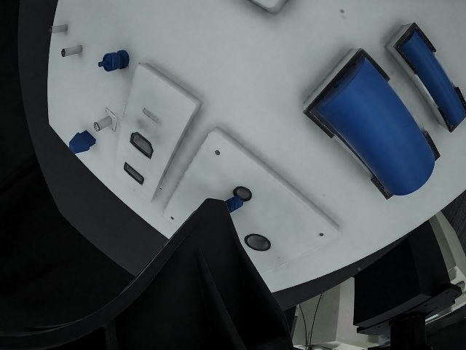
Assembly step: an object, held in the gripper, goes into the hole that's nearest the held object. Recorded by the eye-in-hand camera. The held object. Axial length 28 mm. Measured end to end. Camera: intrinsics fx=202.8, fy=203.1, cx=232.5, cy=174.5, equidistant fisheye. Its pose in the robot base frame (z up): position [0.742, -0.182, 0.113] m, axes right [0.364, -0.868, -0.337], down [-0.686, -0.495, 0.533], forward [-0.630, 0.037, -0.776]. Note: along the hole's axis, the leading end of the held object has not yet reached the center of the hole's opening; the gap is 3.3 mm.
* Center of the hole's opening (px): (242,194)
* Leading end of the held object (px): (238,201)
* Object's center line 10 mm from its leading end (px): (228,206)
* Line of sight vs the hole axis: 43°
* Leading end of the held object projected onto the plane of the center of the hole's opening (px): (239,198)
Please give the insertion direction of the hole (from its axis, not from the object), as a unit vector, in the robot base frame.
[0.00, 0.00, -1.00]
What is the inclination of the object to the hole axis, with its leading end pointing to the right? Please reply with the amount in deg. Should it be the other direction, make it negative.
+23
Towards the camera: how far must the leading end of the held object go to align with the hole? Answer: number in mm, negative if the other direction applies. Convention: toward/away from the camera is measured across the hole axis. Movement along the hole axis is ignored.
+4.4
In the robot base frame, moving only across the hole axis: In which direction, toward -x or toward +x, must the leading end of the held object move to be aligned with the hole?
+x
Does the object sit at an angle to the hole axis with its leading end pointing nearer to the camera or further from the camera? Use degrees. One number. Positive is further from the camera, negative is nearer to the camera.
+9
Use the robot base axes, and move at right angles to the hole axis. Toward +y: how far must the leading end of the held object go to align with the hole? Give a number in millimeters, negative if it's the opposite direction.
0.0
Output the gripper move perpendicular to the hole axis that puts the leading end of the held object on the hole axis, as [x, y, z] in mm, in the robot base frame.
[4.5, 0.0, 0.0]
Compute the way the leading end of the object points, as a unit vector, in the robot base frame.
[-0.12, -0.41, -0.91]
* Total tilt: 25°
